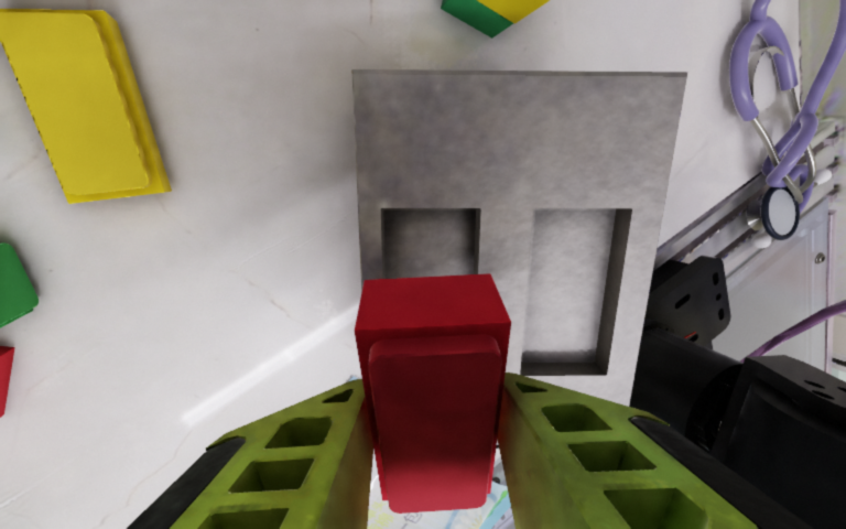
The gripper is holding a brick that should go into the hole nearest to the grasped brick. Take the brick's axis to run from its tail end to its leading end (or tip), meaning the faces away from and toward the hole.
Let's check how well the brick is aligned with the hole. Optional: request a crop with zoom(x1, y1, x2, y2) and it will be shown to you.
zoom(210, 39, 700, 529)
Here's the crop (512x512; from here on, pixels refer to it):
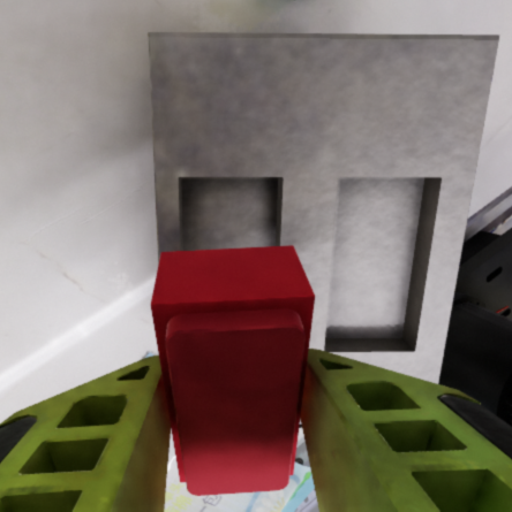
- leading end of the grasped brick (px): (230, 345)
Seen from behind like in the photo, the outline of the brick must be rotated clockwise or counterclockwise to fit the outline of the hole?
clockwise
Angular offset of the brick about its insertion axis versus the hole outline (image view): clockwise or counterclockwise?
counterclockwise
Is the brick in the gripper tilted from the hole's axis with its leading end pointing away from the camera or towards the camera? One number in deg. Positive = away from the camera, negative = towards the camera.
-15
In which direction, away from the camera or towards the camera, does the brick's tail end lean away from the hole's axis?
away
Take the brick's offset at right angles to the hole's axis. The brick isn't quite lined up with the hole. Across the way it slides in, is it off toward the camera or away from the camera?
away
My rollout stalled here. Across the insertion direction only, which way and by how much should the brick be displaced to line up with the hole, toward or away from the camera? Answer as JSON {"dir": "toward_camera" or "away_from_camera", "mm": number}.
{"dir": "toward_camera", "mm": 9.8}
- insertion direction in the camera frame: [-0.02, -0.25, 0.97]
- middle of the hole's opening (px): (230, 270)
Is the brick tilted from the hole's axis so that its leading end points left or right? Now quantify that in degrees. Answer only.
0 degrees
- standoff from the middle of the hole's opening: 34.3 mm
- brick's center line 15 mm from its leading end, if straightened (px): (232, 378)
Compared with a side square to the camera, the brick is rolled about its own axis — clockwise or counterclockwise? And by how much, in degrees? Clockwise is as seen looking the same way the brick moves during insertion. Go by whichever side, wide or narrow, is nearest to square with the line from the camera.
2 degrees clockwise
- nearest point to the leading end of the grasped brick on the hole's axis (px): (234, 313)
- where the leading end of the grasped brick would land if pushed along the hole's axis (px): (226, 295)
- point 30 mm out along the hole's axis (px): (234, 306)
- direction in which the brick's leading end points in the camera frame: [-0.05, -0.49, 0.87]
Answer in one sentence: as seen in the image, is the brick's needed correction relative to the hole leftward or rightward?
Its needed correction is rightward.
